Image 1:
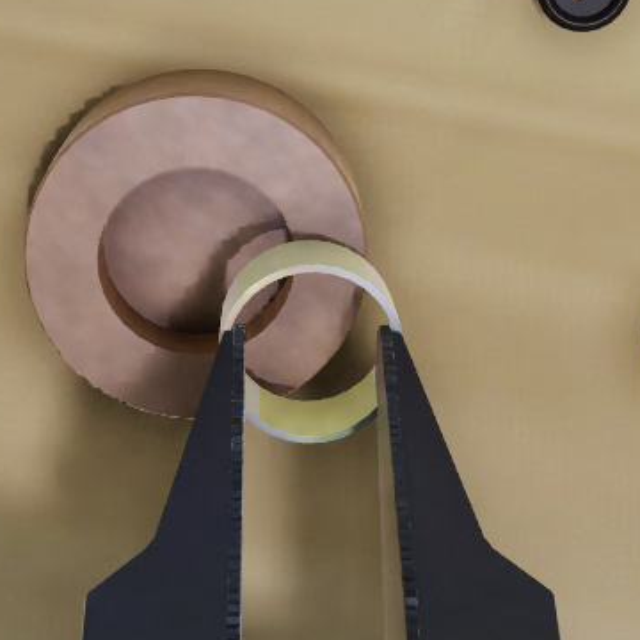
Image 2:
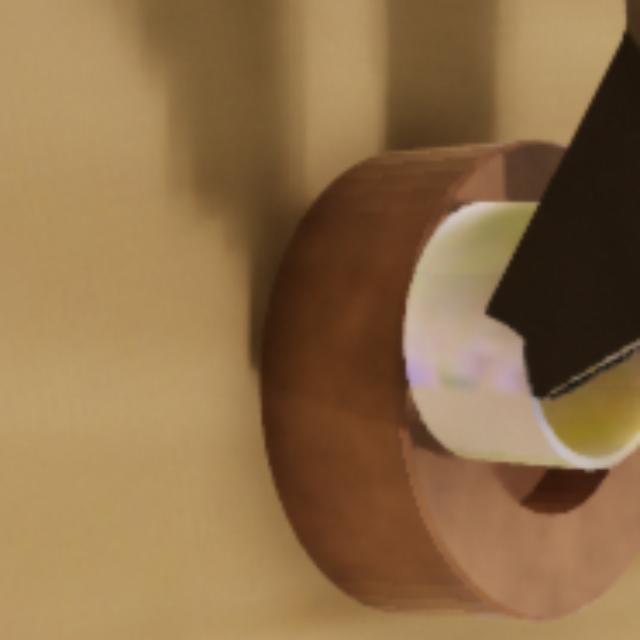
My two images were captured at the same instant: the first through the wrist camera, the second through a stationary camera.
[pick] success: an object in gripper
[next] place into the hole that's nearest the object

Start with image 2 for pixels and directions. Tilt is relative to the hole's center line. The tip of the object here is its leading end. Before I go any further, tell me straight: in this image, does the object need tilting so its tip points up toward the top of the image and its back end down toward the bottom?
No
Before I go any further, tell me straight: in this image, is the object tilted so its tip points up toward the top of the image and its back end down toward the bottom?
Yes
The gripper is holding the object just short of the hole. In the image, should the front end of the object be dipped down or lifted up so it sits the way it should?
down
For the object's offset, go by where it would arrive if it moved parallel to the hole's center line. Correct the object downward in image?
Yes
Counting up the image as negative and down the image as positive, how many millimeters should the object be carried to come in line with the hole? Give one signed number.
+4 mm
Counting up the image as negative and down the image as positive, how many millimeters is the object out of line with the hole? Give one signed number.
-4 mm
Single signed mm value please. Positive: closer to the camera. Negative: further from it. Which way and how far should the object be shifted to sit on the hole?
-14
